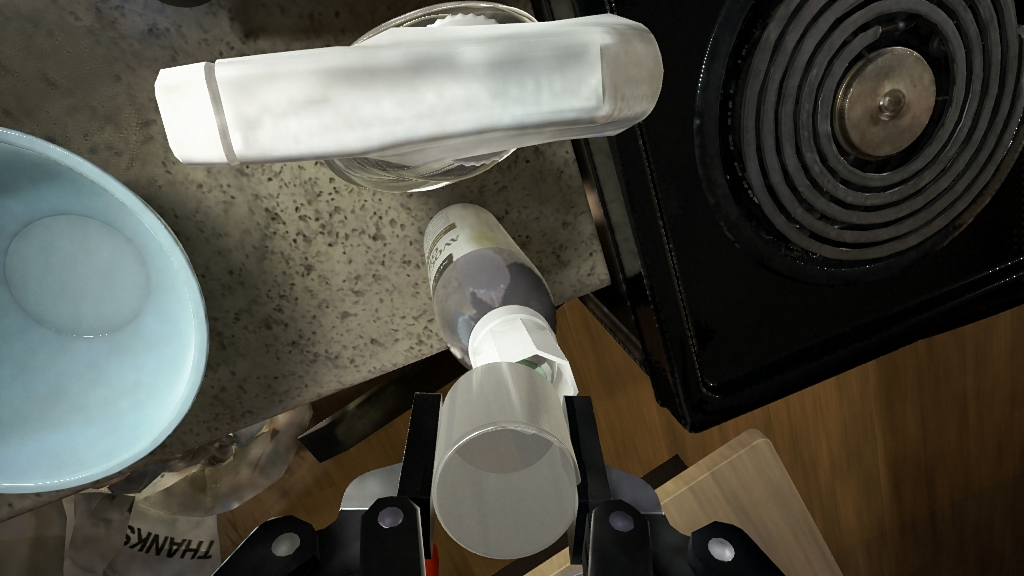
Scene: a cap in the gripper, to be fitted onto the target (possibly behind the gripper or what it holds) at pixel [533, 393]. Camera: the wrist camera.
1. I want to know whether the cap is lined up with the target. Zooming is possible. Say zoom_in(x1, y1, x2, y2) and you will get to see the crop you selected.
zoom_in(330, 270, 610, 550)
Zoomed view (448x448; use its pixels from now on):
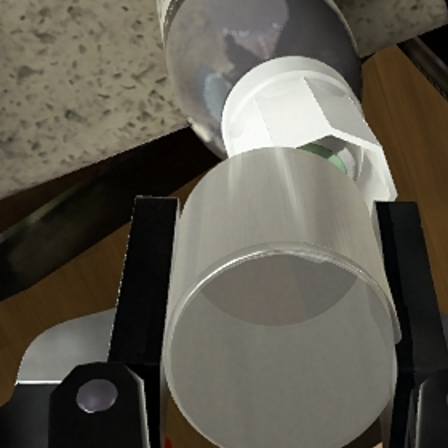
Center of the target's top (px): (324, 197)
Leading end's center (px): (275, 240)
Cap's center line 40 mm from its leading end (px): (282, 355)
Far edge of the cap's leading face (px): (307, 325)
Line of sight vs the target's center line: 31°
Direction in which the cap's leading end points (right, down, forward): [-0.04, -0.18, 0.98]
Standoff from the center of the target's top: 13.7 mm
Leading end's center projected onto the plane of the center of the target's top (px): (264, 204)
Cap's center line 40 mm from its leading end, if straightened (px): (322, 387)
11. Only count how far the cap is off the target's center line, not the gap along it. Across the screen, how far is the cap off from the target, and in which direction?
11.6 mm to the left
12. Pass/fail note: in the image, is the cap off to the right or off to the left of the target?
Off to the left
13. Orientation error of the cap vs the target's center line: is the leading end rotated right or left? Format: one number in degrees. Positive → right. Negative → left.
5
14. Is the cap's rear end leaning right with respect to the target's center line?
No
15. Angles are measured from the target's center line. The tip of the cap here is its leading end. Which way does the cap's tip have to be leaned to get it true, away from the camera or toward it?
Toward
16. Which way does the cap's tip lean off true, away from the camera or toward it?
Away
